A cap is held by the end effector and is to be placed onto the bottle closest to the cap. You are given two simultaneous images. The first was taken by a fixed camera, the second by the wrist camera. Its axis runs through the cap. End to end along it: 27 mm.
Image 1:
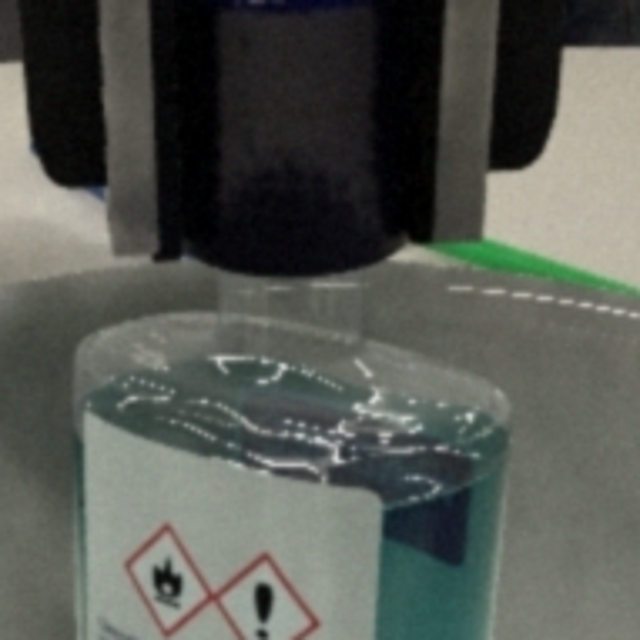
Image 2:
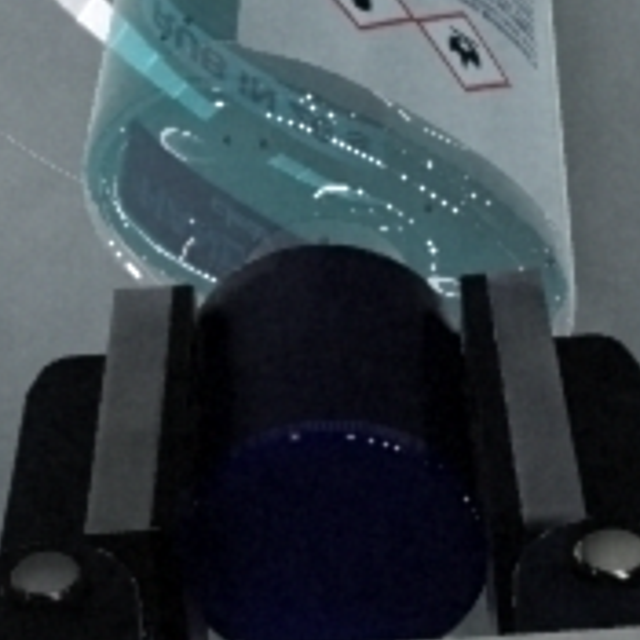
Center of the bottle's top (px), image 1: (287, 338)
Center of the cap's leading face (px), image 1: (294, 231)
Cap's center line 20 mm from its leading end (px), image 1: (291, 31)
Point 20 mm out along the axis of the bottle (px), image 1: (294, 146)
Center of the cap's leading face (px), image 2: (323, 358)
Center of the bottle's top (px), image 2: (329, 286)
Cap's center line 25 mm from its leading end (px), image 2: (332, 547)
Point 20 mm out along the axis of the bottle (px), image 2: (322, 438)
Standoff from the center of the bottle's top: 11.9 mm
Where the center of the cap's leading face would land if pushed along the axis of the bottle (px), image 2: (327, 271)
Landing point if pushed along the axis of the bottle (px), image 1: (290, 343)
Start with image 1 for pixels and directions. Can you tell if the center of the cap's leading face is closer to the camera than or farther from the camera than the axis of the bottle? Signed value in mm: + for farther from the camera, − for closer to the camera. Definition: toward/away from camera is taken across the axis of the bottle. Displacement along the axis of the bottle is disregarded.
-1.8
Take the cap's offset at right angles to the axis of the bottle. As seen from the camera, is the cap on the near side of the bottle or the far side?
near
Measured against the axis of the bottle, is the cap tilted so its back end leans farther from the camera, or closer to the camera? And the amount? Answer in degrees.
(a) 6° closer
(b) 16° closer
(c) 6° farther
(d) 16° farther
a
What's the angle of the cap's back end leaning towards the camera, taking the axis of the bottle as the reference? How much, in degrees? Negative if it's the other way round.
6
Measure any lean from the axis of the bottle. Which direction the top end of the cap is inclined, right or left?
It is inclined to the left.
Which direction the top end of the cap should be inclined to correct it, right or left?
It should be inclined to the right.
